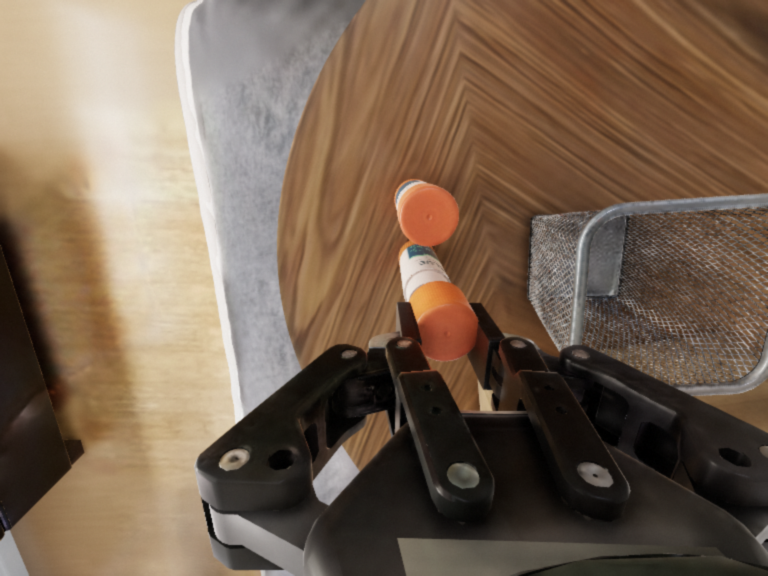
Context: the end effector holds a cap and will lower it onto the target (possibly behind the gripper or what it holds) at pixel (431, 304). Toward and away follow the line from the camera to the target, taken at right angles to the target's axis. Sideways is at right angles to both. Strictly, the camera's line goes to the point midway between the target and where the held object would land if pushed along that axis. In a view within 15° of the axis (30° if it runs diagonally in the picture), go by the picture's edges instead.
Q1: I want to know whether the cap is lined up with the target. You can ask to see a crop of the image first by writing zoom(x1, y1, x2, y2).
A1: zoom(390, 250, 490, 350)
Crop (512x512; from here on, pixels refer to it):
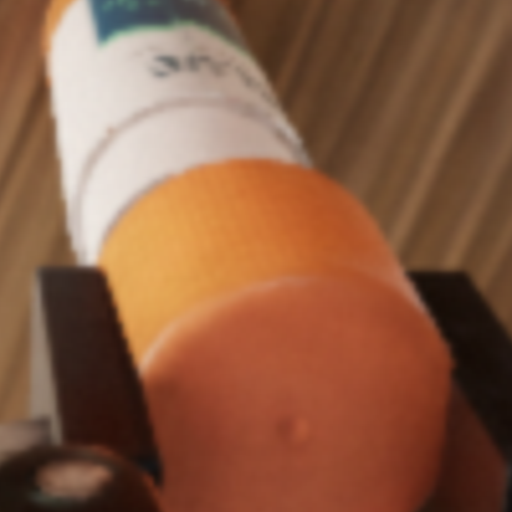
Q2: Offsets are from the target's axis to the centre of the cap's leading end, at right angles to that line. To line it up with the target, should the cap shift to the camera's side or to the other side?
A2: the other side
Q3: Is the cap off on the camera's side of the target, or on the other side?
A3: the camera's side
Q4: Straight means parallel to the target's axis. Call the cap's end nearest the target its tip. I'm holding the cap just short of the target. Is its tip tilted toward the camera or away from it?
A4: Toward the camera.
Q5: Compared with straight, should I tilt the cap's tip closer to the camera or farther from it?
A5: Farther from the camera.
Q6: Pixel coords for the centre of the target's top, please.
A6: [214, 279]
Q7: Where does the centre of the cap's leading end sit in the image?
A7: [240, 299]
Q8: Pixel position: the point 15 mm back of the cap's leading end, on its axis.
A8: [270, 375]
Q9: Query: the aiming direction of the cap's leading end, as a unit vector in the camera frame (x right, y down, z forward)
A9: [-0.03, -0.37, 0.93]
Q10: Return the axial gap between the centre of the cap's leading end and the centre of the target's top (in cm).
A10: 1.26 cm
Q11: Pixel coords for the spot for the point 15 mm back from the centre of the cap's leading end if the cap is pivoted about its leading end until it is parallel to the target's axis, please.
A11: [264, 365]
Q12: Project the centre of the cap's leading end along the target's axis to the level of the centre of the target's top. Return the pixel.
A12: [223, 251]
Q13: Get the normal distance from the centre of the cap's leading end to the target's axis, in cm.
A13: 0.29 cm
